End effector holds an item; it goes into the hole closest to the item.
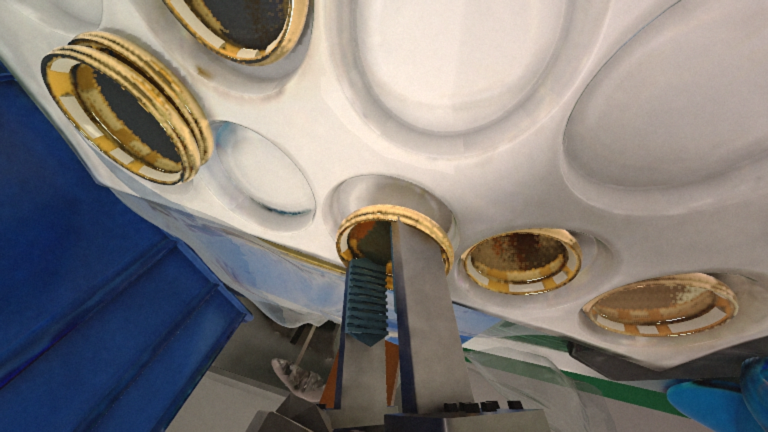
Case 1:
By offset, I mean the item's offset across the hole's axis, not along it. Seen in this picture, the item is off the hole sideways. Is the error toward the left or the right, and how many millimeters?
Toward the right, 6.7 mm
